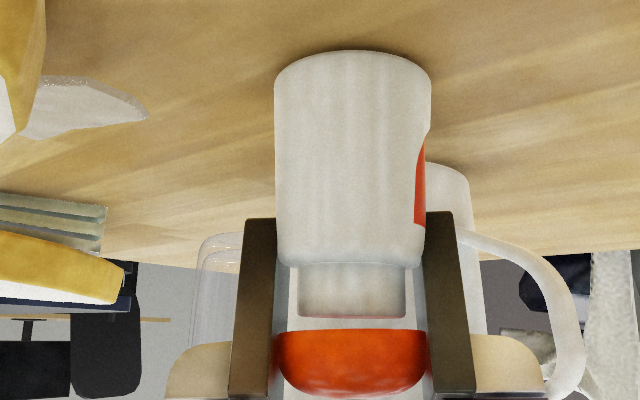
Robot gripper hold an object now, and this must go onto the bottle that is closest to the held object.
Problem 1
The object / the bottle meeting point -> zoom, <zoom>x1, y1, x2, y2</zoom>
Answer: <zoom>220, 160, 460, 400</zoom>
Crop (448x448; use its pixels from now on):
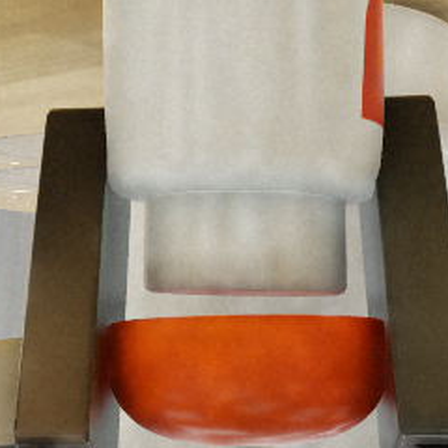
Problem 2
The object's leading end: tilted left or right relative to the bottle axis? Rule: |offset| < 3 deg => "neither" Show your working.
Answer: Leading end at (246, 323)
10 mm back along its center line: (248, 422)
If it were straight, that would be at (245, 422)
The difference has a component of 3.0 px right
At about 9.7 px/mm, that's 3.0 / 9.7 = 0.3 mm
Its back end leans asin(0.3 / 10) = 2° that way, so its leading end points left
=> neither
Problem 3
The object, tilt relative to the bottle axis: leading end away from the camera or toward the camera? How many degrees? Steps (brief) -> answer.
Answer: If it were straight, the object would be seen about 90° from end-on
It's seen about 87° from end-on
Its back end leans 90 - 87 = 3° toward the camera, so its leading end points away from the camera
=> away, 3 deg
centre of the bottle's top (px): (244, 293)
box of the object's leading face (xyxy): [105, 313, 389, 330]
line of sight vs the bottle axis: 88 deg
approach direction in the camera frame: [0.02, -0.97, 0.23]
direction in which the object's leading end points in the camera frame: [-0.01, -0.96, 0.29]
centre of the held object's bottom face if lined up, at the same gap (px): (244, 323)
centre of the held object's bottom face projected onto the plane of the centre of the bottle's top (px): (246, 293)
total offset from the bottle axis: 1.9 mm
